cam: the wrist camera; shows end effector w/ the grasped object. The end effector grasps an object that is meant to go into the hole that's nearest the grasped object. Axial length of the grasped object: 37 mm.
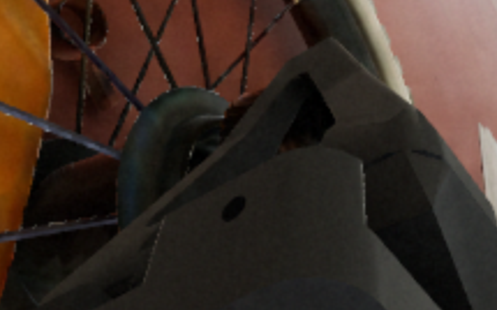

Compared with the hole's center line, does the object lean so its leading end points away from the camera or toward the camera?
away
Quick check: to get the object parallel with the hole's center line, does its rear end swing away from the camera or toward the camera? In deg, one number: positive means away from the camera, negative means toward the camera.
9
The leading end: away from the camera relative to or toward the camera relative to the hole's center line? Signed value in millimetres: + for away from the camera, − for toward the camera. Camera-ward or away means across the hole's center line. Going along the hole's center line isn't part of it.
5
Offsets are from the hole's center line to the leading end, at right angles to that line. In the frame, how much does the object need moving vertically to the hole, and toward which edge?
11 mm, toward the bottom edge
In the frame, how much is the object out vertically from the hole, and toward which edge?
11 mm, toward the top edge
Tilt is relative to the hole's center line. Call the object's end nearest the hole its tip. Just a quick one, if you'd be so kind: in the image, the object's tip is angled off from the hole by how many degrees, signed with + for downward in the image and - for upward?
-3°
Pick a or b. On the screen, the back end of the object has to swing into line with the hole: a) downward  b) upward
b
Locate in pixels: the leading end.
(249, 139)
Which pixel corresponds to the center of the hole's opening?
(235, 190)
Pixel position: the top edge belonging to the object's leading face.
(240, 96)
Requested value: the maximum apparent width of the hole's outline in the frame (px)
143
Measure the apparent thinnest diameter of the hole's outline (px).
86
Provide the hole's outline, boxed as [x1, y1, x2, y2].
[188, 122, 275, 265]
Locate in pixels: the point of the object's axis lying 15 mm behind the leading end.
(290, 129)
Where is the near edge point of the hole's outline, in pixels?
(190, 206)
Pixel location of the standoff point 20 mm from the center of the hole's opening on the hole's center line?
(300, 171)
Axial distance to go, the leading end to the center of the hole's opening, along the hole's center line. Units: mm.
4 mm
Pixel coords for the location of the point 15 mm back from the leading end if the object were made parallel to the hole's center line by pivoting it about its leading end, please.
(295, 124)
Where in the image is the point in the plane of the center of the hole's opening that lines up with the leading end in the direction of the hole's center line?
(237, 143)
